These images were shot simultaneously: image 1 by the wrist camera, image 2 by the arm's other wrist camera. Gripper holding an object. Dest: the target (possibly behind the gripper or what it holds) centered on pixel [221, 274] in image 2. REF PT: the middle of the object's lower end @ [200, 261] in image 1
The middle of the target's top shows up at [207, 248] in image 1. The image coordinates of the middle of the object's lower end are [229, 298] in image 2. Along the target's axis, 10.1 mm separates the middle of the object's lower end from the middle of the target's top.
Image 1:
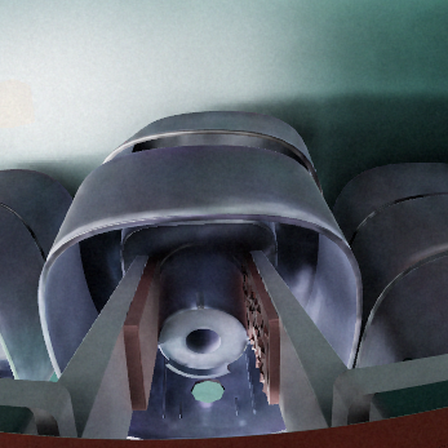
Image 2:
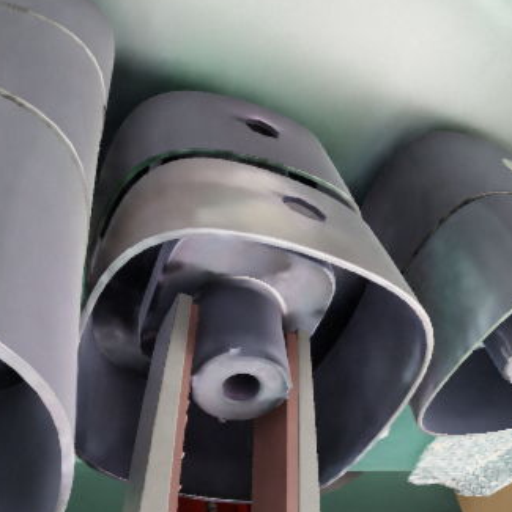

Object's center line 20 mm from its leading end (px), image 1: [201, 299]
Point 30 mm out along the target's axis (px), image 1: [196, 291]
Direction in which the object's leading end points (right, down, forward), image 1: [-0.07, -0.39, 0.92]
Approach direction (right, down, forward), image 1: [0.07, -0.25, 0.97]
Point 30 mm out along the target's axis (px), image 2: [235, 349]
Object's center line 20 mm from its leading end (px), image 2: [235, 340]
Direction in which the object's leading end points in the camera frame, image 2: [-0.11, -0.61, 0.78]
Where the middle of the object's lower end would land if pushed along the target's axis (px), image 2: [225, 275]
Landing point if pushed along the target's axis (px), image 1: [203, 248]

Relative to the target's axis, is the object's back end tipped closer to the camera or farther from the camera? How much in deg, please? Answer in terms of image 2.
11.5° closer

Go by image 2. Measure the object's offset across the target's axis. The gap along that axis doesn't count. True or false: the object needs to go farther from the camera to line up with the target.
False

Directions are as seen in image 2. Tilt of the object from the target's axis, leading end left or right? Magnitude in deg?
2.4° right

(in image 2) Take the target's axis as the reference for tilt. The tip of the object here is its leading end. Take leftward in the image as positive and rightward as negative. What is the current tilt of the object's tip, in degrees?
-2.4°
